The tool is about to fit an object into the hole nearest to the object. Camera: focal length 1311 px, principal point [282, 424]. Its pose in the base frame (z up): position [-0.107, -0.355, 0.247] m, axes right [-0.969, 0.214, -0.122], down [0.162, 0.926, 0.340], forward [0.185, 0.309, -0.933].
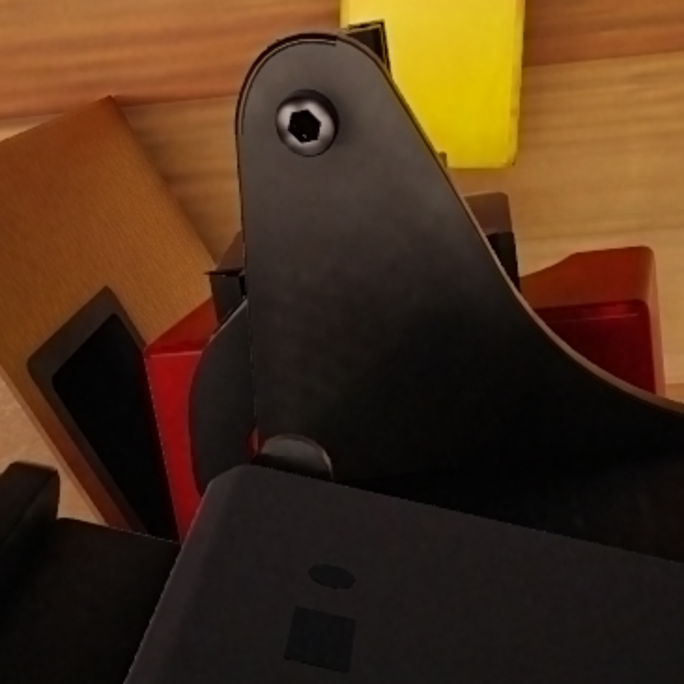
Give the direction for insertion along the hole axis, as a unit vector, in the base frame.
[0.95, 0.32, 0.00]
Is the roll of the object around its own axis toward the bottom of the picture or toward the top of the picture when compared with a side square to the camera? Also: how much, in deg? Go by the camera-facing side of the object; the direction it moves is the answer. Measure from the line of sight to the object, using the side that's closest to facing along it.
18.4 degrees down
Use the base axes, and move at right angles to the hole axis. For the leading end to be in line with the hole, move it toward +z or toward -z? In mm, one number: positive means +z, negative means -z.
-1
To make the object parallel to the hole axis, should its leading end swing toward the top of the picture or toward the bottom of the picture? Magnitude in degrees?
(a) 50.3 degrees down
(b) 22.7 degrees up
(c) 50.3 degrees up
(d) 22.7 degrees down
d
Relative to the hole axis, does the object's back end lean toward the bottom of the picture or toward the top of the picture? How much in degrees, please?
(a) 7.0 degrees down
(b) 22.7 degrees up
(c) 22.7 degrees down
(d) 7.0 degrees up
c
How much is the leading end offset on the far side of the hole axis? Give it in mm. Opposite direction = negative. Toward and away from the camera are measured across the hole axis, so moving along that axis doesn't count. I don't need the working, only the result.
-1
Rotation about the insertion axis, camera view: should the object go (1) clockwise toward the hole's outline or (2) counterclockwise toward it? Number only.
2
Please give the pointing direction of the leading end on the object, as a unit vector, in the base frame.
[0.99, -0.05, -0.16]
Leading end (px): [198, 419]
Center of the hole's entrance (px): [151, 445]
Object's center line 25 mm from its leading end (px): [376, 408]
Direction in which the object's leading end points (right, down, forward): [-0.95, 0.06, 0.31]
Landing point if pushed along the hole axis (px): [149, 446]
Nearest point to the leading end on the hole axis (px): [200, 419]
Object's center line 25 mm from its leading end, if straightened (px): [357, 334]
